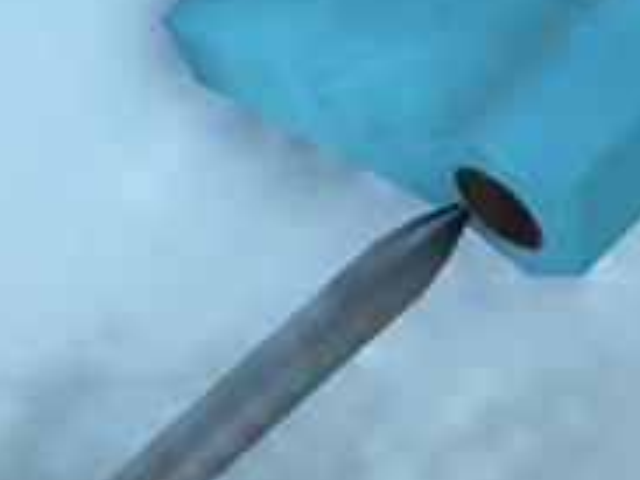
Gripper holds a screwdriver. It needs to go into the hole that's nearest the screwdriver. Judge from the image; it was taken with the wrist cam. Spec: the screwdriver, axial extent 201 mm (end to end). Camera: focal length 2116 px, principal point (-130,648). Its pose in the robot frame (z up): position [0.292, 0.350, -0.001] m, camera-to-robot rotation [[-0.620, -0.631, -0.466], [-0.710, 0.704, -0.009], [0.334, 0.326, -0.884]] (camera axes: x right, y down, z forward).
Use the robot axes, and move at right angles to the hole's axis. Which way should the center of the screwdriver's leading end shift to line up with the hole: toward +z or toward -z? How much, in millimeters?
+z, 4.9 mm
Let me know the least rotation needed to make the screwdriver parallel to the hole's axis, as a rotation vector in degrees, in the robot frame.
[4, 0, 0]
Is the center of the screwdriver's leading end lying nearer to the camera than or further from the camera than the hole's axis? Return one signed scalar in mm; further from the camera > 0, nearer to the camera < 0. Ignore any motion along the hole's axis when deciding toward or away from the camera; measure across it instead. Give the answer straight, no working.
4.5
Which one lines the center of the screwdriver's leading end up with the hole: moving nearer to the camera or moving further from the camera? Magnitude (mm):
Nearer, 4.5 mm
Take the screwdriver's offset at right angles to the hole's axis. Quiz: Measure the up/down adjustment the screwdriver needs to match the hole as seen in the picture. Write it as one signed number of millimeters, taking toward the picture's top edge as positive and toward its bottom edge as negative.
-2.0 mm
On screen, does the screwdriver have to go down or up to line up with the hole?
Down
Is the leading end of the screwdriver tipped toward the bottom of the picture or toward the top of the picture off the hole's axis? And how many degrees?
Down, 2 degrees
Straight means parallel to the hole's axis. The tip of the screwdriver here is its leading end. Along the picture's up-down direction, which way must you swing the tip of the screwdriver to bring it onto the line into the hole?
Upward
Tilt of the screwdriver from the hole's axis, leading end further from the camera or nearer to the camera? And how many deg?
Nearer, 4 degrees
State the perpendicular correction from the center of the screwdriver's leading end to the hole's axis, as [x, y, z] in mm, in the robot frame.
[0.6, 0.0, 4.9]
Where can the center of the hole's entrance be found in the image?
(498,209)
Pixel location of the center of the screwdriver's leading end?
(464,208)
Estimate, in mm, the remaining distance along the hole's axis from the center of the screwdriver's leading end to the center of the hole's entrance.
0.3 mm
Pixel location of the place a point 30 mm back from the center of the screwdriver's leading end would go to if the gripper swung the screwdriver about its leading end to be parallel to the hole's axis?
(212,459)
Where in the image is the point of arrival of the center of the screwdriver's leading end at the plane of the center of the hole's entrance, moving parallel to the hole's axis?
(467,205)
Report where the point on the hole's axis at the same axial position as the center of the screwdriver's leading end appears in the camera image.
(495,211)
